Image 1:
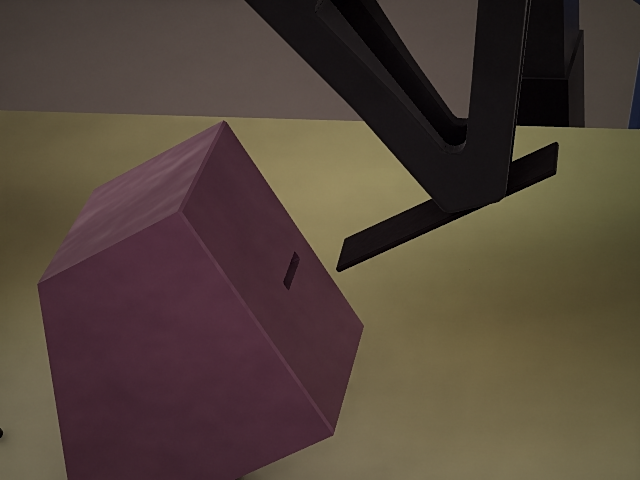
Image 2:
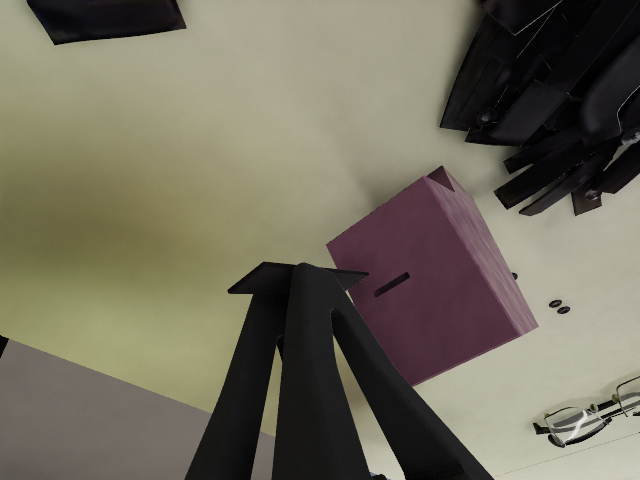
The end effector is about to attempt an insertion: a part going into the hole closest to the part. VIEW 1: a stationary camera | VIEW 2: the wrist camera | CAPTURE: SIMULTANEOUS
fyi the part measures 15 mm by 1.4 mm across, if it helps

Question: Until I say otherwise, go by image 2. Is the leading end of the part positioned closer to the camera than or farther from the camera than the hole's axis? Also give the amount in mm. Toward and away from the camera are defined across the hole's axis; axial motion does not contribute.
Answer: 11.1 mm farther
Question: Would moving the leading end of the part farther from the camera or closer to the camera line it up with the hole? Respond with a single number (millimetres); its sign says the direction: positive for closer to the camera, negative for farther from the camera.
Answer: 11.1
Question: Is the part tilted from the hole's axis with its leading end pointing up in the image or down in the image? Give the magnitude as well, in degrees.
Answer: 1° down
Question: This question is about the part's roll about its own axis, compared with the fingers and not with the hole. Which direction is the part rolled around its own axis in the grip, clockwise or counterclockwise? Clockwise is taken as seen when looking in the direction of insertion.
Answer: counterclockwise
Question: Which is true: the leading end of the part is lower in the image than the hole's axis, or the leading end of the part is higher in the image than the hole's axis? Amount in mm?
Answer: 0.4 mm higher
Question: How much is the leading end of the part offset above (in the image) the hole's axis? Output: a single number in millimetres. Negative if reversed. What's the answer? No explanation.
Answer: 0.4
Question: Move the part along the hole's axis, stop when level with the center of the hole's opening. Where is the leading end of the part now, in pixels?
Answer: (364, 283)
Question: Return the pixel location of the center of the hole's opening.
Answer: (391, 284)
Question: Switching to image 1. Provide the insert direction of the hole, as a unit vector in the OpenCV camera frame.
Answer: [-0.83, 0.41, 0.37]
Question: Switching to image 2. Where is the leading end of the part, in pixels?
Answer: (353, 283)
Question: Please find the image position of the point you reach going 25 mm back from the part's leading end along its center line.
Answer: (315, 281)
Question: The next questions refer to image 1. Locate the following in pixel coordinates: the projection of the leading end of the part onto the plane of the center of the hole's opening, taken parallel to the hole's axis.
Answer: (311, 270)
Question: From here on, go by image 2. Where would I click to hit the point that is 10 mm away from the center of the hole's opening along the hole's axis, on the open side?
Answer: (379, 284)
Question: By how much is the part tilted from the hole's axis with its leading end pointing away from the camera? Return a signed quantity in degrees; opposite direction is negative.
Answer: 0
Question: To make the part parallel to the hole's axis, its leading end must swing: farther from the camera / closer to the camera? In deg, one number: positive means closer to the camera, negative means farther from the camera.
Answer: 0
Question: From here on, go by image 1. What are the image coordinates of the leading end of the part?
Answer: (340, 255)
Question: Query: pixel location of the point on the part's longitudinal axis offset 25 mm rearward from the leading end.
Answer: (431, 214)
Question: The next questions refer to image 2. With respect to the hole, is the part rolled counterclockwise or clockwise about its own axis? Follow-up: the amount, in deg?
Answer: 2° counterclockwise
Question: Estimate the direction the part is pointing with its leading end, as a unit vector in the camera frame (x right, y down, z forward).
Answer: [0.55, 0.11, 0.83]
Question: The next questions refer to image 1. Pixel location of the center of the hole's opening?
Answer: (291, 270)
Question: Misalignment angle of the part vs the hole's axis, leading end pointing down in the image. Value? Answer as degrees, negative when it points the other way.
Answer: -1
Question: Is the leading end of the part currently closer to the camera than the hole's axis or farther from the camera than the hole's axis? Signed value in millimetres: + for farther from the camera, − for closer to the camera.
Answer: 10.9
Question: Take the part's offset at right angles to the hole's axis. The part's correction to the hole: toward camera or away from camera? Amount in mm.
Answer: Toward camera, 10.9 mm.
